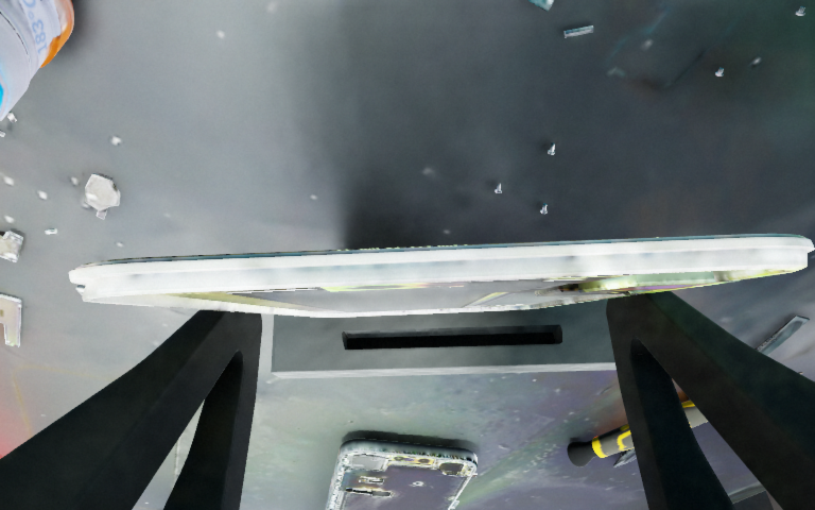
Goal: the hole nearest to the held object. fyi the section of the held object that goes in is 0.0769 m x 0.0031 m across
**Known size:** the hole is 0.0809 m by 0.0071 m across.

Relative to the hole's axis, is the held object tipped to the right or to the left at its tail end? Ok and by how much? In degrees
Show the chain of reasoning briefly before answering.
Leading end at (428, 309)
50 mm back along its center line: (432, 305)
If it were straight, that would be at (429, 267)
The difference has a component of 2.1 px to the right
At about 3.51 px/mm, that's 2.1 / 3.51 = 0.6 mm
Its tail end leans asin(0.6 / 50) = 1° that way, so its leading end points to the left
Final answer: Right, 1 degree
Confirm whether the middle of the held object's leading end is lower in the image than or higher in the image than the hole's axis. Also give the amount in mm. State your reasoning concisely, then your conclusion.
Leading end at (428, 309), hole at (451, 337)
Gap along the axis ≈ 2.7 mm
Pushed straight in, it lands at (428, 311)
Its miss has a component of 26.2 px toward the top of the picture
Scale that way ≈ 2.67 px/mm
Offset = 26.2 / 2.67 = 9.8 mm
Final answer: Higher, 9.8 mm
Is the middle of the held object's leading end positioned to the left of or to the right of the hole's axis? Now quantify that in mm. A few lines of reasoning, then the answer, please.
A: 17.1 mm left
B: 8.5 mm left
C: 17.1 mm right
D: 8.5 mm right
Leading end at (428, 309), hole at (451, 337)
Gap along the axis ≈ 2.7 mm
Pushed straight in, it lands at (428, 311)
Its miss has a component of 22.9 px to the left
Scale that way ≈ 2.71 px/mm
Offset = 22.9 / 2.71 = 8.5 mm
Final answer: B
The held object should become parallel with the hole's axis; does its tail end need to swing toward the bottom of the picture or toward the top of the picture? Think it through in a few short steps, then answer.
Leading end at (428, 309)
50 mm back along its center line: (432, 305)
If it were straight, that would be at (429, 267)
The difference has a component of 36.3 px toward the bottom of the picture
At about 3.37 px/mm, that's 36.3 / 3.37 = 10.8 mm
Its tail end leans asin(10.8 / 50) = 12° that way, so its leading end points toward the top of the picture
Final answer: Up
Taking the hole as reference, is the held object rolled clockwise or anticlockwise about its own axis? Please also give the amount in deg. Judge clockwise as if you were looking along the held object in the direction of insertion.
Anticlockwise, 1 degree
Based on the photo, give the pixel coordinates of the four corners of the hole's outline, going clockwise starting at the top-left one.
(341, 330), (560, 324), (562, 343), (341, 350)
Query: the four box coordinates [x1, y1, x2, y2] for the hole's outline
[341, 324, 562, 350]
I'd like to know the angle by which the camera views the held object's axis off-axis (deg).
2 degrees
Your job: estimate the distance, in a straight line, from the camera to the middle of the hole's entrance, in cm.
21.8 cm
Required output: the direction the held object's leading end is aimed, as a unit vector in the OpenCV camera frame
[0.01, 0.12, 0.99]
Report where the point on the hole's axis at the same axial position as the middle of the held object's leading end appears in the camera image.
(452, 335)
